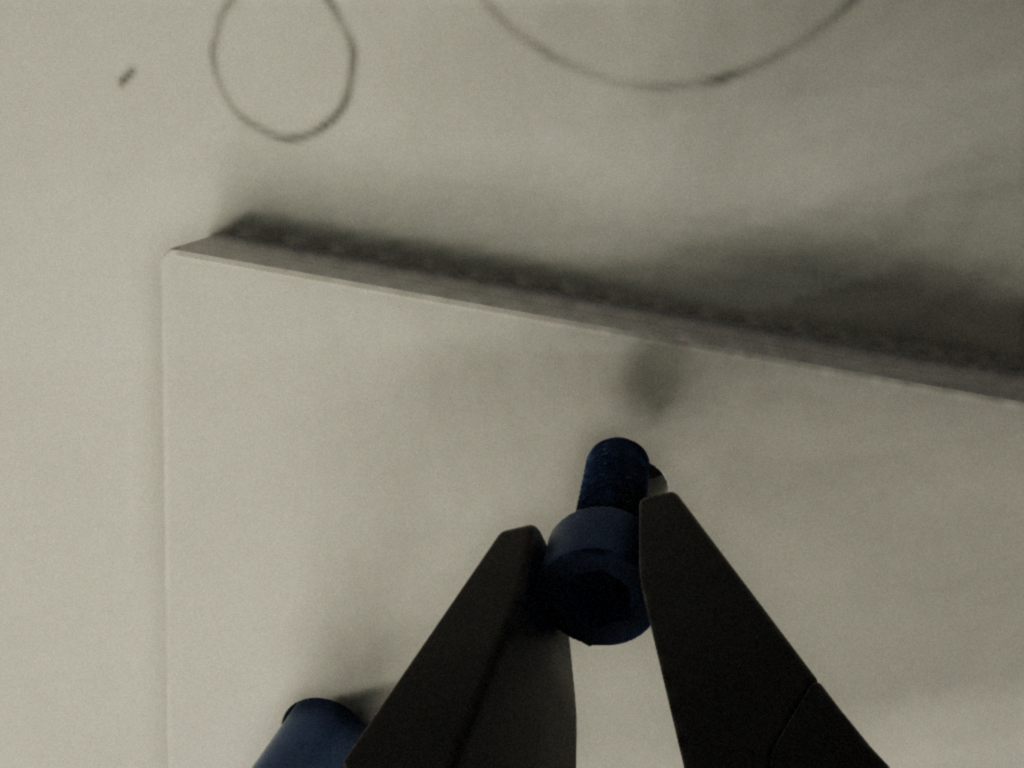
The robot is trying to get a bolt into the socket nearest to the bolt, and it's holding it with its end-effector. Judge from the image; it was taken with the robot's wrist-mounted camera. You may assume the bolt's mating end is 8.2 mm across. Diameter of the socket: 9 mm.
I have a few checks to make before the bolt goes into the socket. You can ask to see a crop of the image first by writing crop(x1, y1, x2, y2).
crop(480, 340, 820, 680)
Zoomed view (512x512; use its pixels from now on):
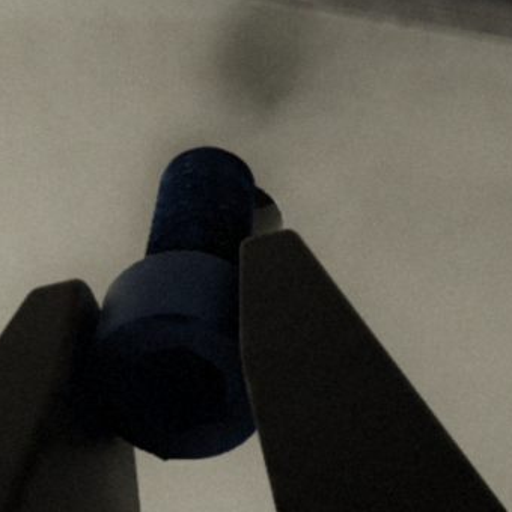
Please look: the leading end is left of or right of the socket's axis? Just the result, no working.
Left
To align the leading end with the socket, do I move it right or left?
Right
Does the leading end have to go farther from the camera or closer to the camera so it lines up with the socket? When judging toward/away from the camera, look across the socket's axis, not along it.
Farther
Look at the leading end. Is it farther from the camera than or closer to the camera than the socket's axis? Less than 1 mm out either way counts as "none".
Closer
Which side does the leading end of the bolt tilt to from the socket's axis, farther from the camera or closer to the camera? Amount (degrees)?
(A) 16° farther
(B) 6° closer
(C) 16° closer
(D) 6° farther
B
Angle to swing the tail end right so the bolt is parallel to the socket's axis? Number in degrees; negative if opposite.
-4
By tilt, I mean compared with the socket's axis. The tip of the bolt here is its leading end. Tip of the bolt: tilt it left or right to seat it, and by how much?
Right by 4°
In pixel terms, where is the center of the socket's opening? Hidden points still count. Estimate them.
(234, 225)
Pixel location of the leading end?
(208, 184)
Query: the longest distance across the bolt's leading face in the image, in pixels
96
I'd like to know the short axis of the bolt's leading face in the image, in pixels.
81
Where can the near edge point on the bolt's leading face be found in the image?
(219, 144)
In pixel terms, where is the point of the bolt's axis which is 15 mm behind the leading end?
(193, 281)
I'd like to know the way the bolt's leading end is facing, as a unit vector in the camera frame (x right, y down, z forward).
[0.18, -0.42, 0.89]
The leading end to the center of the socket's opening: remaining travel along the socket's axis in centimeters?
0.79 cm
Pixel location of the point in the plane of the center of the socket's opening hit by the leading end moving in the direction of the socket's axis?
(218, 151)
